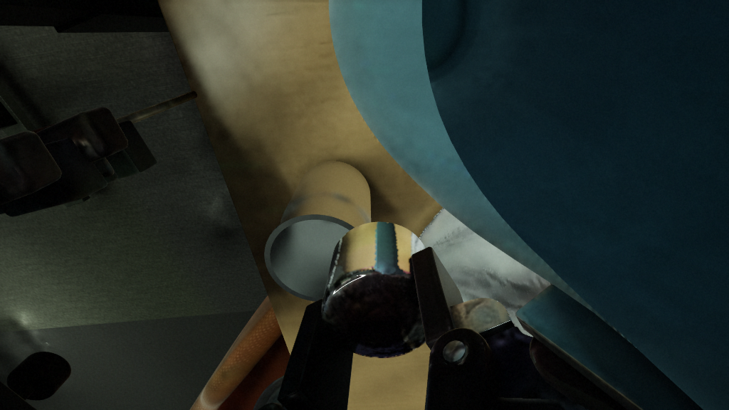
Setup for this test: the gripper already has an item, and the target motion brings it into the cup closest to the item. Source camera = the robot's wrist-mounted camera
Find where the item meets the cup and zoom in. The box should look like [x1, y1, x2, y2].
[190, 20, 580, 410]
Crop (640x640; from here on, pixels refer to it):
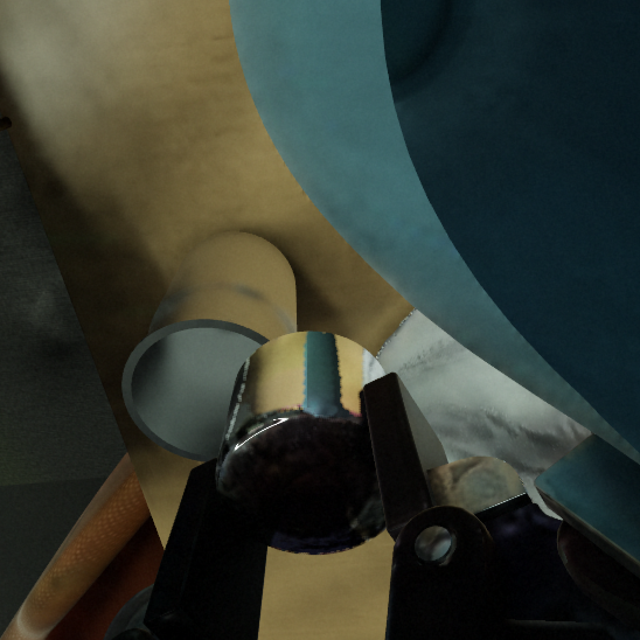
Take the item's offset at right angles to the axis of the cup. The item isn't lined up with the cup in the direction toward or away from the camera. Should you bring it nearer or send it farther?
Farther
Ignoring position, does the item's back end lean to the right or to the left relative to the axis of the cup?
left
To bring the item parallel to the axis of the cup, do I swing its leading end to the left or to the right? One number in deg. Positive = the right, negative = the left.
-2
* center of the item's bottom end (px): [311, 398]
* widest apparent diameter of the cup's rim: 161 px
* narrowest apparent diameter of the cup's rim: 126 px
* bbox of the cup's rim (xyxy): [131, 327, 290, 454]
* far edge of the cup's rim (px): [207, 454]
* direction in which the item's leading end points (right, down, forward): [0.05, -0.43, 0.90]
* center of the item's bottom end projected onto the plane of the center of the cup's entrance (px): [309, 324]
